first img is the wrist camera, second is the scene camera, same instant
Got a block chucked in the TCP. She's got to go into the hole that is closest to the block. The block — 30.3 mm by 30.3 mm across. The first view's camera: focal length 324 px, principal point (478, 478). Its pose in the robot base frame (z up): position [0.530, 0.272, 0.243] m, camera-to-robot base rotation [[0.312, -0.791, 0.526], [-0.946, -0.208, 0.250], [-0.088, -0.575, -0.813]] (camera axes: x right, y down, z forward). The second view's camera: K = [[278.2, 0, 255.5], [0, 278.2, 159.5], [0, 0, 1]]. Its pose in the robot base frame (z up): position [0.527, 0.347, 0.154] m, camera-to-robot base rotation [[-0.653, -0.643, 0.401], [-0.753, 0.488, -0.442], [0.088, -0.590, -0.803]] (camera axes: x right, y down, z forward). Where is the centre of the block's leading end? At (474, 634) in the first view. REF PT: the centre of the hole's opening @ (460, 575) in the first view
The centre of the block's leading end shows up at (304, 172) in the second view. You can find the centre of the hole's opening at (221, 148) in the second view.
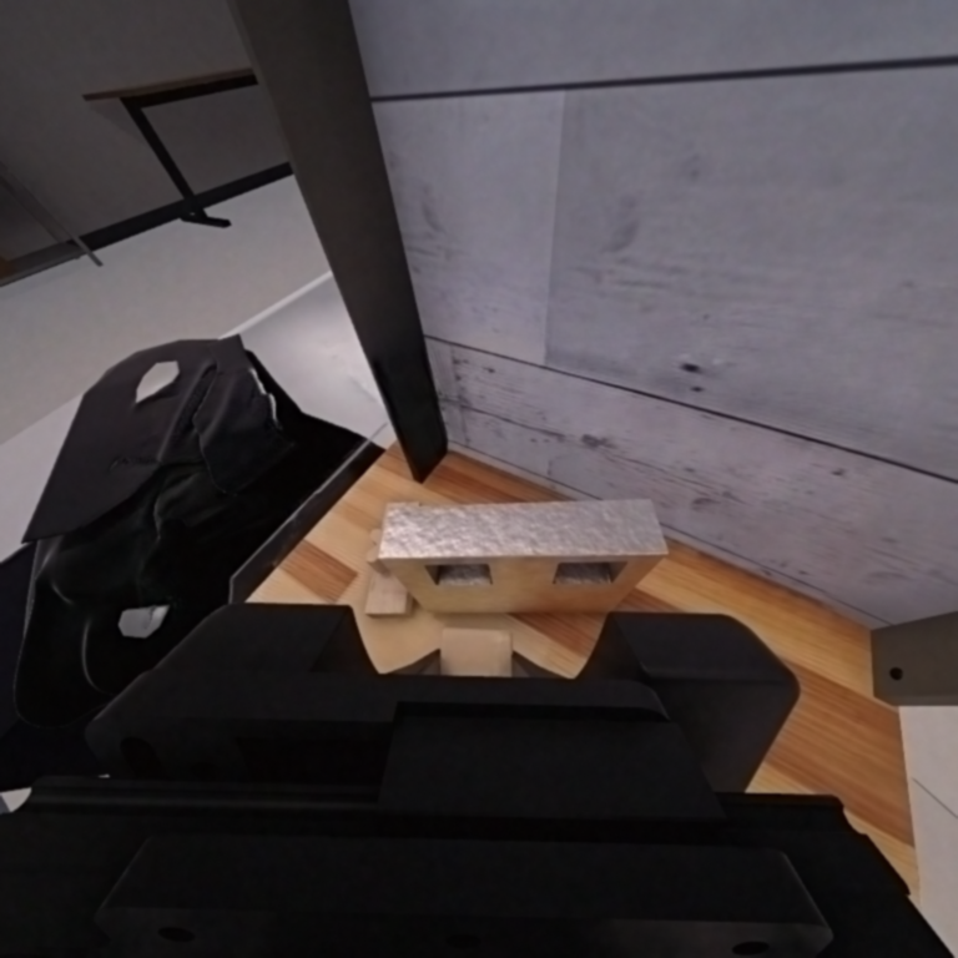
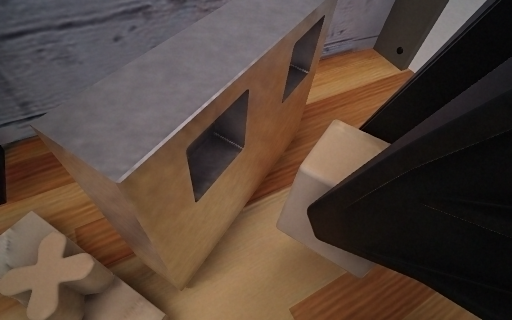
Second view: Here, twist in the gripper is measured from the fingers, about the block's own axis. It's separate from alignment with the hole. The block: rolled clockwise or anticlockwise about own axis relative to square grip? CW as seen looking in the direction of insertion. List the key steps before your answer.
Across its leading end, its midline runs from (291, 200) to (319, 137)
Square in the fingers, that would run from (293, 197) to (317, 139)
So it's rolled about 6° clockwise
So: Clockwise
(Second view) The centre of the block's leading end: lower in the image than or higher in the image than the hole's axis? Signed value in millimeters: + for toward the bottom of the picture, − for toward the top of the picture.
-6.2
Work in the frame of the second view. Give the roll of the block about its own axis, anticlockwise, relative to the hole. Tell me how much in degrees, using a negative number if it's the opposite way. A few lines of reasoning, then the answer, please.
Across its leading end, its midline runs from (291, 200) to (319, 137)
Matched to the hole, that would run from (295, 194) to (315, 143)
So it's rolled about 12° clockwise
So: -12
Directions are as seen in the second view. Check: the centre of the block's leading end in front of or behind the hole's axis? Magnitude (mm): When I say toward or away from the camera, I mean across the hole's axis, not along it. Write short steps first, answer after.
The second view: leading end at (304, 172), hole at (221, 148)
The first view: leading end at (474, 634), hole at (460, 575)
Let g be the gap along the axis, d the offset away from the second view's camera, and s the offset downward in the second view
s ≈ -6.2 mm
In the second view it looks 27.6 mm out along the axis: 0.93 g + 0.37 d + 0.01 s = 27.6
In the first view it looks 8.0 mm across the axis (right is positive): 0.69 d - 0.73 s = 8.0
Solving: g = 27.7 mm, d = 5.0 mm
So: 5.0 mm behind
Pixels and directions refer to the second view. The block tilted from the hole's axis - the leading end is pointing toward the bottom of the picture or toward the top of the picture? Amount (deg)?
0°
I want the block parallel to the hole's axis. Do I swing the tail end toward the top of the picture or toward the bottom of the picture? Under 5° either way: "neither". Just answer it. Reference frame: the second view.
neither
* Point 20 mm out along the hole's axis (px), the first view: (458, 616)
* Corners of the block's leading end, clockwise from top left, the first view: (442, 626), (513, 629), (501, 642), (441, 639)
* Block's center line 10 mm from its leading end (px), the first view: (473, 659)
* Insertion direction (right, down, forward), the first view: [0.02, -0.82, 0.58]
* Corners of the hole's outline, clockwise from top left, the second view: (185, 148), (249, 86), (244, 147), (195, 204)
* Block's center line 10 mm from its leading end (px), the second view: (331, 187)
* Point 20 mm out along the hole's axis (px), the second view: (272, 176)
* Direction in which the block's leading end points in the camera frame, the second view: [-0.85, -0.46, 0.26]
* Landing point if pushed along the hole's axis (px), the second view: (234, 134)
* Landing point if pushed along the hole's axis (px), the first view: (475, 575)
